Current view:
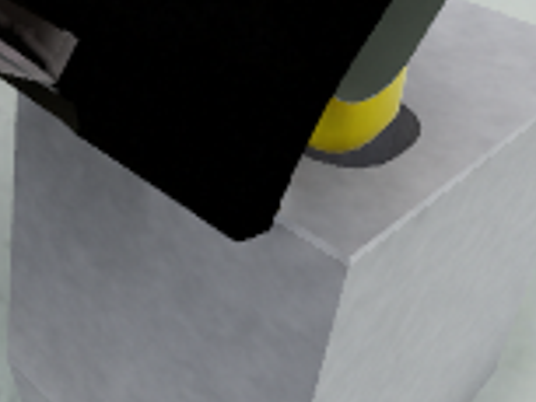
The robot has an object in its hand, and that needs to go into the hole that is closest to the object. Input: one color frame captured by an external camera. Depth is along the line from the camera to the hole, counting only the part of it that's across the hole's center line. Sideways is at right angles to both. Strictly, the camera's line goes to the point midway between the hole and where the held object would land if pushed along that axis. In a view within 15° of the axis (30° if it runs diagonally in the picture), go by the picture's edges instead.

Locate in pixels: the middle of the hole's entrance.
[327, 111]
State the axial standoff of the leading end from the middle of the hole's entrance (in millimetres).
0.4
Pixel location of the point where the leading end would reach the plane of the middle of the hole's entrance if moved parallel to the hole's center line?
[320, 121]
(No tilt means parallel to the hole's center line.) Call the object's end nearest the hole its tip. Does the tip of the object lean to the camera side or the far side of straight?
It leans to the far side, by 7.3°.
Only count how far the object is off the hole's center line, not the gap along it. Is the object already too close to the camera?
Yes
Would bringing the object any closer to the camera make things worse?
Yes
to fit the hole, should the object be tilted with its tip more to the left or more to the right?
left
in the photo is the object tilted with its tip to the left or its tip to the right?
right
